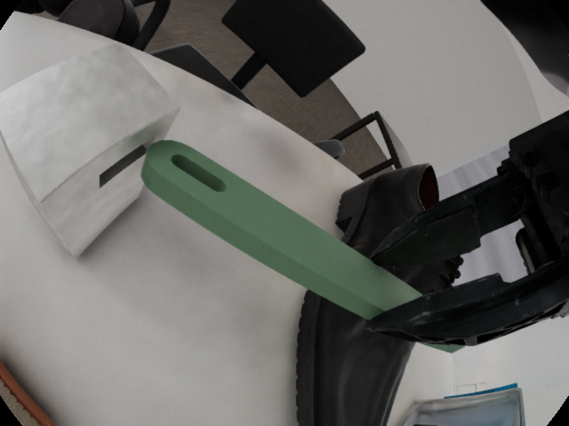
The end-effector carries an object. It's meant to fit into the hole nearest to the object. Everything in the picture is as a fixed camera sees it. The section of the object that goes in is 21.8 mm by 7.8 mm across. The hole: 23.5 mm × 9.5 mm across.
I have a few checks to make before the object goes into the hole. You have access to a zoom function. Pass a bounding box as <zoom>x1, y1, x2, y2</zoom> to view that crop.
<zoom>30, 30, 370, 370</zoom>
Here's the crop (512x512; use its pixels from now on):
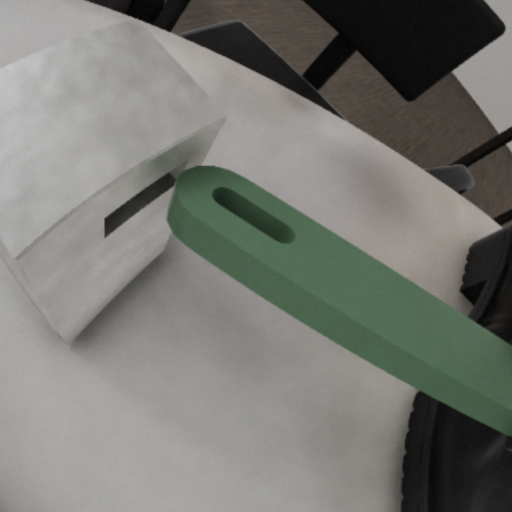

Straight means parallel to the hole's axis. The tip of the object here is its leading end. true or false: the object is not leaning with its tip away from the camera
false

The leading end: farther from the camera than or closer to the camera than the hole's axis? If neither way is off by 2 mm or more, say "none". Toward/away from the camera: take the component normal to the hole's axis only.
none

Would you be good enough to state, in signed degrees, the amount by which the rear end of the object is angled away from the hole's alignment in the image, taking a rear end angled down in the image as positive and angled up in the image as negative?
-13.0°

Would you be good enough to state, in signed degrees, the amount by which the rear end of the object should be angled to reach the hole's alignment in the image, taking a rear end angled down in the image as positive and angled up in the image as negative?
+13.0°

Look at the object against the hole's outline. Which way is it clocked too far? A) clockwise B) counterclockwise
A

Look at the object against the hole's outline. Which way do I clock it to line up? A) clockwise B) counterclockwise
B

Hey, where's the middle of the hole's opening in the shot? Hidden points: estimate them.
[145, 197]

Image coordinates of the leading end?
[179, 184]

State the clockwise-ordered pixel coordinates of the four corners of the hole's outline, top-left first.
[104, 217], [188, 159], [178, 182], [103, 239]

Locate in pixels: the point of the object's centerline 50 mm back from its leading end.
[373, 306]

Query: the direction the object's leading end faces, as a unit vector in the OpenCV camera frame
[-0.81, -0.52, -0.26]

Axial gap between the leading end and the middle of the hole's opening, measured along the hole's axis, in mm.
3.5 mm

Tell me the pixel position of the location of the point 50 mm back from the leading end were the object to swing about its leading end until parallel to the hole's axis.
[338, 344]

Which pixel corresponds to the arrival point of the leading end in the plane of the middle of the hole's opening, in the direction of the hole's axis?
[169, 173]

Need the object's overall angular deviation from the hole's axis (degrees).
14.1°
